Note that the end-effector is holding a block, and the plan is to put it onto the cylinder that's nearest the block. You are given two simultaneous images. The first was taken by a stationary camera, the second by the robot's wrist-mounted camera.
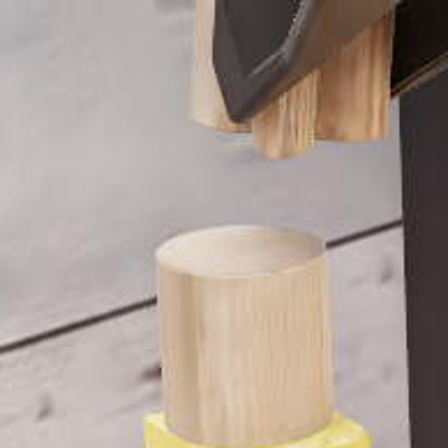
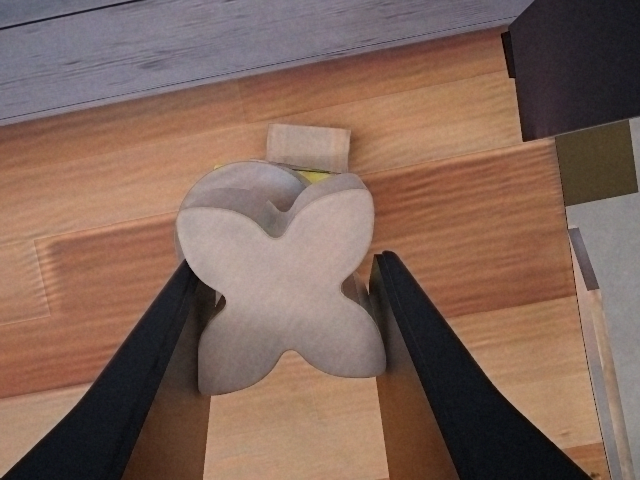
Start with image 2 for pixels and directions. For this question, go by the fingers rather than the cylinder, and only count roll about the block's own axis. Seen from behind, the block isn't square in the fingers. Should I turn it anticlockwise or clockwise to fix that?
clockwise
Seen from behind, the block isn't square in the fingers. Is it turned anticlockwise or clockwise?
anticlockwise
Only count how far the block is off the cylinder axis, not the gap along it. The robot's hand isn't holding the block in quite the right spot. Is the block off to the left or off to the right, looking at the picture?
It's off to the right.
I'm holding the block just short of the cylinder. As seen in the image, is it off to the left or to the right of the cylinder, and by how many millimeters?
To the right, 9 mm
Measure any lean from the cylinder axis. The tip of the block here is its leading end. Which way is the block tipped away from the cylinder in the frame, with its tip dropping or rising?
rising
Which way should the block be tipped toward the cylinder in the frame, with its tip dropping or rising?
dropping
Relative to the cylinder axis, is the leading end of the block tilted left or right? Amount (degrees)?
3° left
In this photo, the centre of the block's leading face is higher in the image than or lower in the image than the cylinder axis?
Lower
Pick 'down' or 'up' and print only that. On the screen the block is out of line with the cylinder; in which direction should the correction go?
up
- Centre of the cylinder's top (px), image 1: [240, 249]
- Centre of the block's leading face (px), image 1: [288, 129]
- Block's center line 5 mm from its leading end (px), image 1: [290, 100]
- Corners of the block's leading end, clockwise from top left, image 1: [183, 120], [299, 97], [393, 137], [276, 162]
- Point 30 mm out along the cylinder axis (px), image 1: [232, 73]
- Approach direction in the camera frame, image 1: [0.04, 0.95, 0.32]
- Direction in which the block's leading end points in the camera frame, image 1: [-0.05, 0.93, 0.37]
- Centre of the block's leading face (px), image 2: [289, 256]
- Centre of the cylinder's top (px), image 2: [249, 237]
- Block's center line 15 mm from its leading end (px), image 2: [286, 278]
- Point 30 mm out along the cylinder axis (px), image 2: [218, 253]
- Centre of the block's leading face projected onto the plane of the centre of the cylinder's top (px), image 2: [299, 245]
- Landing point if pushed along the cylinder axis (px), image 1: [293, 241]
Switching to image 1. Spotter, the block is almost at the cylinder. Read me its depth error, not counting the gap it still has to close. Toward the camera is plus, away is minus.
-4 mm
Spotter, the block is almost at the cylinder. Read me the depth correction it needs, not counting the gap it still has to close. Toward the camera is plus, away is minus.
+4 mm
